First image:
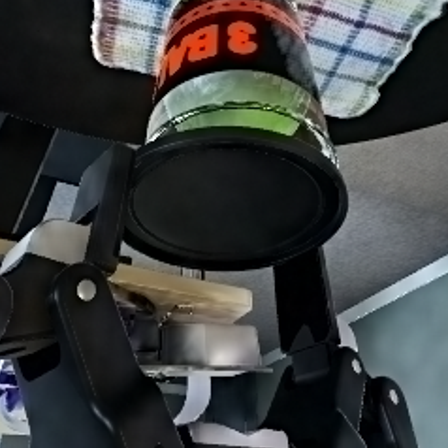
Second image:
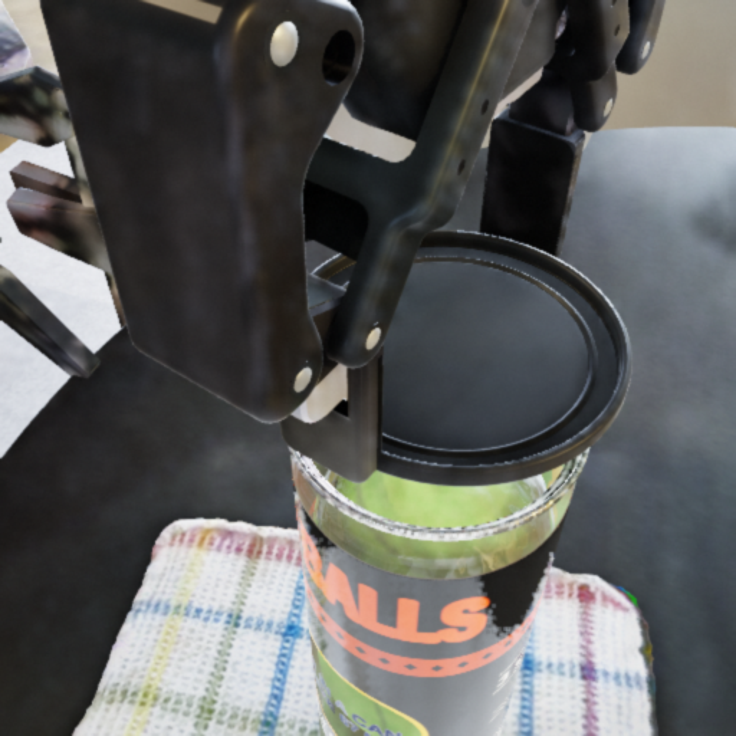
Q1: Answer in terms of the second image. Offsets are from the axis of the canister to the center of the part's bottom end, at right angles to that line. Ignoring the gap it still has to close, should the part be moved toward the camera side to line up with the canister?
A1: Yes
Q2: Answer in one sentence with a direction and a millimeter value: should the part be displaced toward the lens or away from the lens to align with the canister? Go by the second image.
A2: It should be displaced 5 mm toward the lens.
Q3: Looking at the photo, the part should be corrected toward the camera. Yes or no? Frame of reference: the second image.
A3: Yes
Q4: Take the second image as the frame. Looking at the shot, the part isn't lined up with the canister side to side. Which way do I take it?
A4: Left
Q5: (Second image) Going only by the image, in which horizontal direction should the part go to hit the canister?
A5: Leftward
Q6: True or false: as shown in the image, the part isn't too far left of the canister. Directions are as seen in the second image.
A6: True
